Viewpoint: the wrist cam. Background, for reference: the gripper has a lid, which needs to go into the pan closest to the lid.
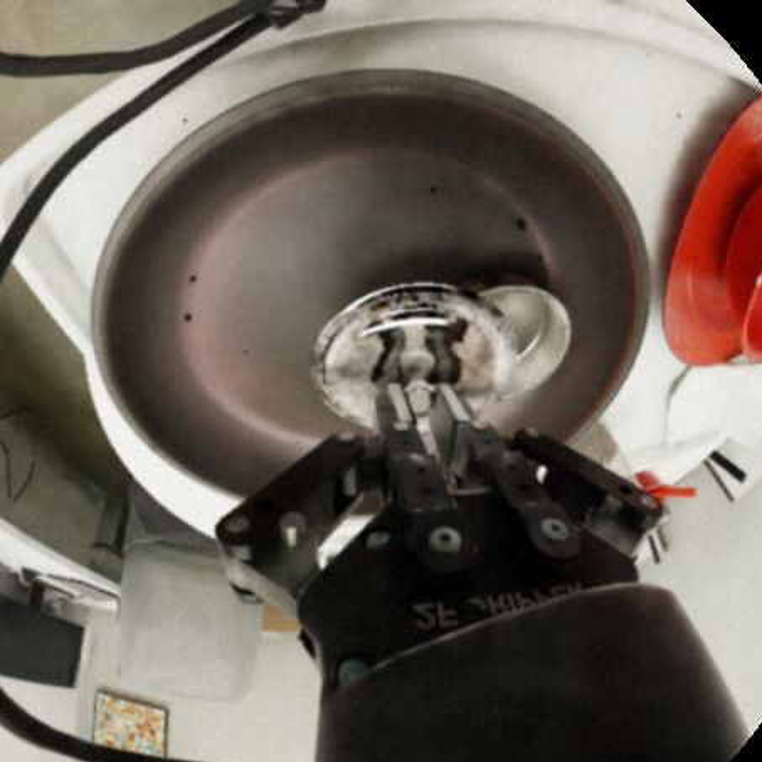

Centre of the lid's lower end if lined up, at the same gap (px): (389, 413)
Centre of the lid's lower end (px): (415, 370)
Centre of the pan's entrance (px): (388, 406)
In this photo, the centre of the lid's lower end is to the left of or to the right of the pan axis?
Right
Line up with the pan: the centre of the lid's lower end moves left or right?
Left
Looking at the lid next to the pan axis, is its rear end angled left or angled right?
Left
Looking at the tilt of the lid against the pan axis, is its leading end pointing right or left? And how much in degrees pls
Right, 4°
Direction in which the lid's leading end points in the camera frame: [0.07, -0.78, 0.63]
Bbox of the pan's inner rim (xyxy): [100, 87, 643, 517]
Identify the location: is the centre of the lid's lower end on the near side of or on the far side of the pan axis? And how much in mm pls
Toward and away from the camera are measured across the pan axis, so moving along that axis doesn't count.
Near side, 28 mm
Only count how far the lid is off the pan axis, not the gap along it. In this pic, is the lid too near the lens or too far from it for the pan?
Too near
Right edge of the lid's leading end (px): (516, 357)
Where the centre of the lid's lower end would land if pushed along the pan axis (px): (413, 363)
